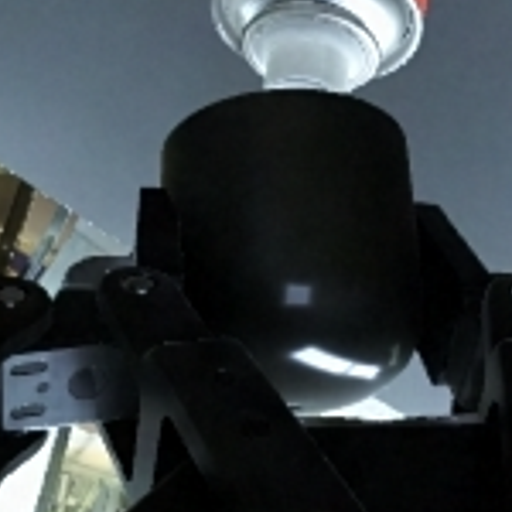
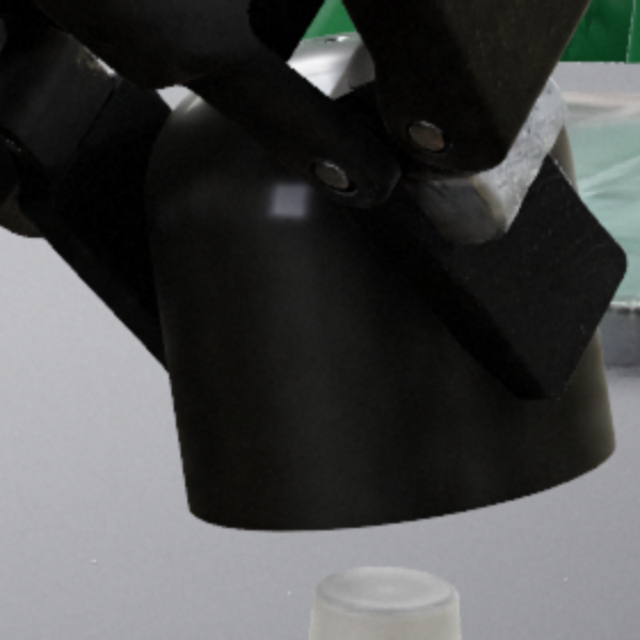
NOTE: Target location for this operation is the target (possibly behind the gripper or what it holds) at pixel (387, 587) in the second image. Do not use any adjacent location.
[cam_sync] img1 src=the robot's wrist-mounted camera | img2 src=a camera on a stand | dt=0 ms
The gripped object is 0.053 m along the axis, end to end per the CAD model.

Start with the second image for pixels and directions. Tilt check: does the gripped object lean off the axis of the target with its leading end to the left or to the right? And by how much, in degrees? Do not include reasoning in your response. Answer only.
10° right

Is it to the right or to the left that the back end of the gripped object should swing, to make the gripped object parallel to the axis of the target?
right

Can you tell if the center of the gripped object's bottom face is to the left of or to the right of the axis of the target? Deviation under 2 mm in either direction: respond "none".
none

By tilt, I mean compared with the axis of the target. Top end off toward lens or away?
away

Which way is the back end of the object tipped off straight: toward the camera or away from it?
The back end is tipped away from the camera.

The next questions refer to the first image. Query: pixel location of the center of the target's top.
(302, 102)

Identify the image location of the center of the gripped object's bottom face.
(284, 158)

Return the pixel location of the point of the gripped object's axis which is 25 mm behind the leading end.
(288, 268)

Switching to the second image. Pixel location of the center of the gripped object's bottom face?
(402, 475)

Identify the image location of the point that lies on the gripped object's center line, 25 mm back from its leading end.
(371, 272)

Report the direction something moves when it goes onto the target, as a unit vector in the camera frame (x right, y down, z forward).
[-0.03, 0.96, 0.29]

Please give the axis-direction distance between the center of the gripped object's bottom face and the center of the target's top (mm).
14.6

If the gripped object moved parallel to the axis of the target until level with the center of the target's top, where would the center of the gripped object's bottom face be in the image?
(397, 590)

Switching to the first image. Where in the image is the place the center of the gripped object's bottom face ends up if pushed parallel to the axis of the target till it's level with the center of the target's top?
(294, 101)
